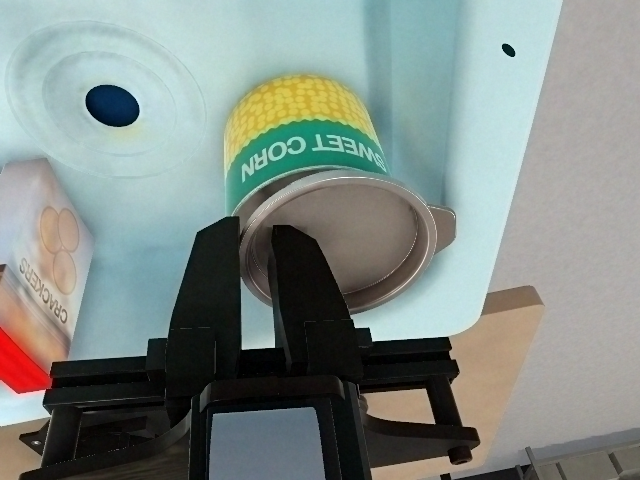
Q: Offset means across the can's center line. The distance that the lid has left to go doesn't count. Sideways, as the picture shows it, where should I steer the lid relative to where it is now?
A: Further left
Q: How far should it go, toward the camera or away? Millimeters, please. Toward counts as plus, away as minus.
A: -3.1 mm
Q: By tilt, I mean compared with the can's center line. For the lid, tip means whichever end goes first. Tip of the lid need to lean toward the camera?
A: Yes
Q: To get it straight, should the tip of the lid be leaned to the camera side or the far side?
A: Lean it 4° to the camera side.
